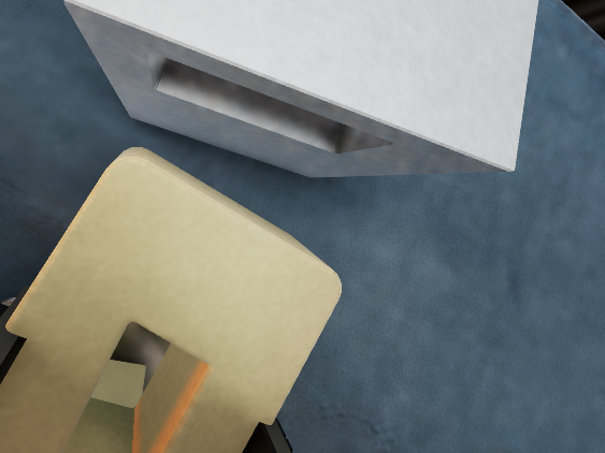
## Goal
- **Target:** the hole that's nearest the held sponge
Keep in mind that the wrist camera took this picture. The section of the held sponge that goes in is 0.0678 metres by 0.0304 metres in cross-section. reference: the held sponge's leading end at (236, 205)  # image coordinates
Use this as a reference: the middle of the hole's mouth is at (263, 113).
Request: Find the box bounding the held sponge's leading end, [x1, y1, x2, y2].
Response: [136, 142, 346, 278]

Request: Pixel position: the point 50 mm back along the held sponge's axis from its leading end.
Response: (134, 367)

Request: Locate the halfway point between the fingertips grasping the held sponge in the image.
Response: (130, 374)

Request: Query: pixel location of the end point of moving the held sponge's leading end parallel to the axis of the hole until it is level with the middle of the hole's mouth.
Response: (265, 109)

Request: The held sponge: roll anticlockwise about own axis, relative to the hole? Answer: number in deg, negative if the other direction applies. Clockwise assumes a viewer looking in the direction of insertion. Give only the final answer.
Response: -7

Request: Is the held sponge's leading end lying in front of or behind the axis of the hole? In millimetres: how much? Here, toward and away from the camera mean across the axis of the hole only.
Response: In front, 5 mm

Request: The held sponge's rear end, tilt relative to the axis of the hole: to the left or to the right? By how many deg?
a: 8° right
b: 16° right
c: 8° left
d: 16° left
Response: d

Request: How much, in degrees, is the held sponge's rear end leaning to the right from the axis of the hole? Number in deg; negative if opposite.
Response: -16

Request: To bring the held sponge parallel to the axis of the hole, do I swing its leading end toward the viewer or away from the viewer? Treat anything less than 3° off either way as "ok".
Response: Away

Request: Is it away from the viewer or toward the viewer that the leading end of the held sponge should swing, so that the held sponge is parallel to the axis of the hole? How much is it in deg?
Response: Away, 4°

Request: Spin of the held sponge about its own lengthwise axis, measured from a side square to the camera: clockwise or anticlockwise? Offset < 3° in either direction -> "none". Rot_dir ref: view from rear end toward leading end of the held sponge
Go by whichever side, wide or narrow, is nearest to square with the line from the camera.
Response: Clockwise
